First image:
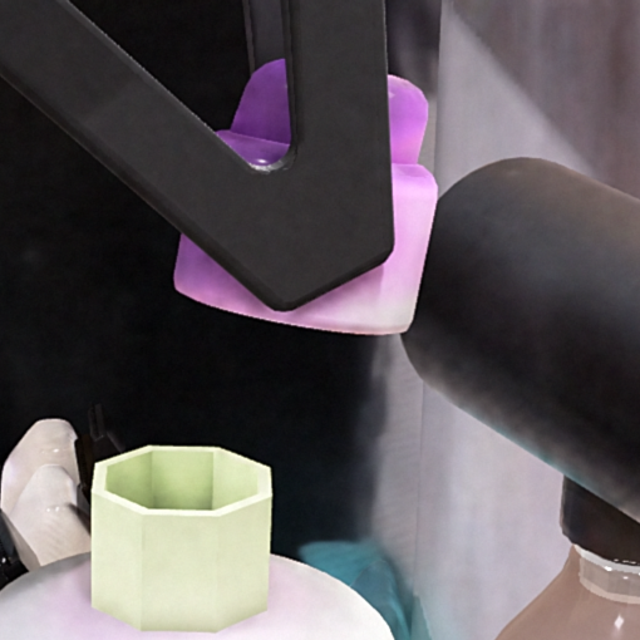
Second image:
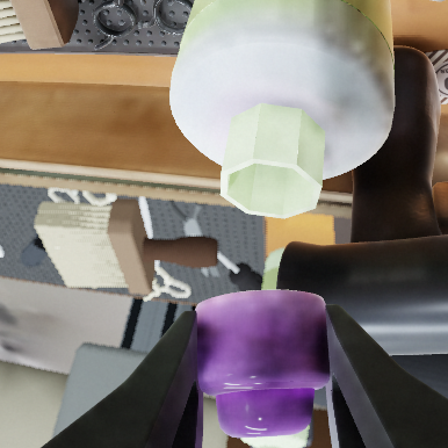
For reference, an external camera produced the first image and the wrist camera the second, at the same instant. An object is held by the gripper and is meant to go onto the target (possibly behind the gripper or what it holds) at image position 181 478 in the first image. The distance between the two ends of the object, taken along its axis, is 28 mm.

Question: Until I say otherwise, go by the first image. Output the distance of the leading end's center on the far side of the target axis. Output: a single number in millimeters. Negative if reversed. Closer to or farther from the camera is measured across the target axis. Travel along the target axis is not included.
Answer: 1.7
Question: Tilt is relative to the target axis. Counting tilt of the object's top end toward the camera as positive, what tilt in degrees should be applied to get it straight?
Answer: 12°
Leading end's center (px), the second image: (259, 304)
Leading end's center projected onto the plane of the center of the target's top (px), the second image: (271, 221)
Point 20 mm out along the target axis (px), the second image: (257, 276)
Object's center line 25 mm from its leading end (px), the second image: (266, 423)
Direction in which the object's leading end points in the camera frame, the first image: [-0.17, 0.96, 0.21]
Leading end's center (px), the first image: (290, 310)
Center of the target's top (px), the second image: (269, 191)
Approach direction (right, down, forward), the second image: [0.14, -0.84, 0.53]
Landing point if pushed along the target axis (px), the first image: (284, 475)
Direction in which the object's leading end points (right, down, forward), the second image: [-0.05, -0.92, 0.38]
